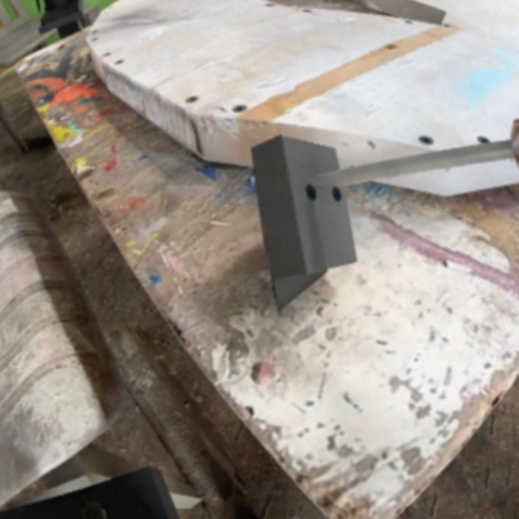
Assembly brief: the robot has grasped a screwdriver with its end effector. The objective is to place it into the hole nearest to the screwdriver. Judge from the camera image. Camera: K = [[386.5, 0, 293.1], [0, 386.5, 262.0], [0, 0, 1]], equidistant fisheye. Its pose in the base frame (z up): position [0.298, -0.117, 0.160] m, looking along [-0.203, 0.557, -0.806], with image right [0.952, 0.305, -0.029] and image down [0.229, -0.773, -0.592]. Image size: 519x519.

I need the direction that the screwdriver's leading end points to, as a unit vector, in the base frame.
[-0.89, -0.02, -0.45]
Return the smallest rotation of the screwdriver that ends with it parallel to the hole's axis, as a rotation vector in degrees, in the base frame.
[1, -7, -1]
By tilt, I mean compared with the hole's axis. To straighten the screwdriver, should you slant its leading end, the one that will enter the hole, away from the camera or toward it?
away
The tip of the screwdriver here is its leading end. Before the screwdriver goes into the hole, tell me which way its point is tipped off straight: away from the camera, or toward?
Toward
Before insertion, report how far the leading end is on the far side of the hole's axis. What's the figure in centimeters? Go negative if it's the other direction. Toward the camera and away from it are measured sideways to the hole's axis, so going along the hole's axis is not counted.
-0.18
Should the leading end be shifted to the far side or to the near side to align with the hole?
far side
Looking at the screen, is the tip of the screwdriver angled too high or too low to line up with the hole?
Too high
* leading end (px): [311, 183]
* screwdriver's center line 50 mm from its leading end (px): [446, 158]
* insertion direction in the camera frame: [-0.77, 0.14, 0.62]
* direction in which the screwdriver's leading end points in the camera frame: [-0.84, 0.08, 0.53]
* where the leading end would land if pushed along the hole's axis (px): [306, 185]
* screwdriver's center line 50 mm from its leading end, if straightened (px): [440, 145]
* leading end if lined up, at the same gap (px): [316, 190]
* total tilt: 7°
